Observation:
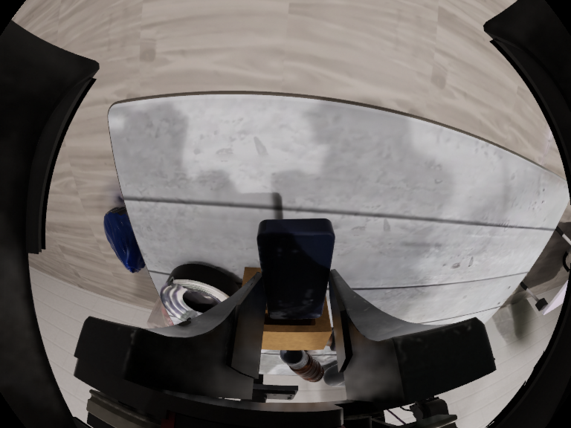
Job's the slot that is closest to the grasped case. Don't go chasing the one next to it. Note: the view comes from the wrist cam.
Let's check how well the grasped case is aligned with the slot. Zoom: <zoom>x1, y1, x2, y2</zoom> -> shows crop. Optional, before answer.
<zoom>220, 190, 380, 350</zoom>
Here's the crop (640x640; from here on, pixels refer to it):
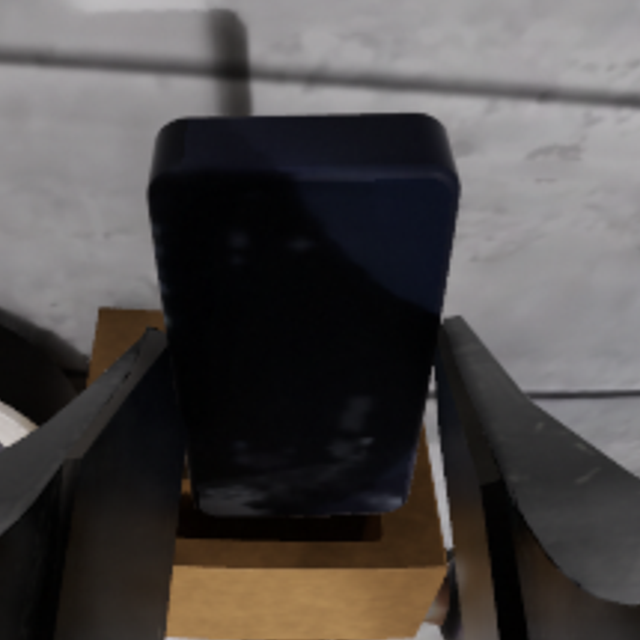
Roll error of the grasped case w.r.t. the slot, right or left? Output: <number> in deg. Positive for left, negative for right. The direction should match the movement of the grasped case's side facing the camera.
1
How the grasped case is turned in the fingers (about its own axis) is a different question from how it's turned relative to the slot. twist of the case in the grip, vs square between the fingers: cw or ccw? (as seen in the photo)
ccw
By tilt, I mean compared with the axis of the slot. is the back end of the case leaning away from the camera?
no
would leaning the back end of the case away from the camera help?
yes
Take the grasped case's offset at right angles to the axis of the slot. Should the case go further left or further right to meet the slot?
left
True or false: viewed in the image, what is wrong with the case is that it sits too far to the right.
True
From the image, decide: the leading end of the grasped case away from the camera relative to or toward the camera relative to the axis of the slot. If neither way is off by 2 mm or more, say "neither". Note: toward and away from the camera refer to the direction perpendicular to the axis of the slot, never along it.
away
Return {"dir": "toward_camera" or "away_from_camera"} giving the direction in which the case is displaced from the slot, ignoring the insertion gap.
{"dir": "away_from_camera"}
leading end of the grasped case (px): (300, 490)
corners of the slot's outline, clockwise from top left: (171, 479), (376, 483), (383, 541), (168, 537)
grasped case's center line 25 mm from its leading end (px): (301, 418)
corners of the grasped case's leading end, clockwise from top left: (204, 463), (393, 459), (399, 515), (202, 519)
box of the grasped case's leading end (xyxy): [202, 459, 399, 519]
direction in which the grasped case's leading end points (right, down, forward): [0.02, 0.82, 0.58]
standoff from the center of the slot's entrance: 4.6 mm
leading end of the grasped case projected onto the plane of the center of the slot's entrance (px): (297, 502)
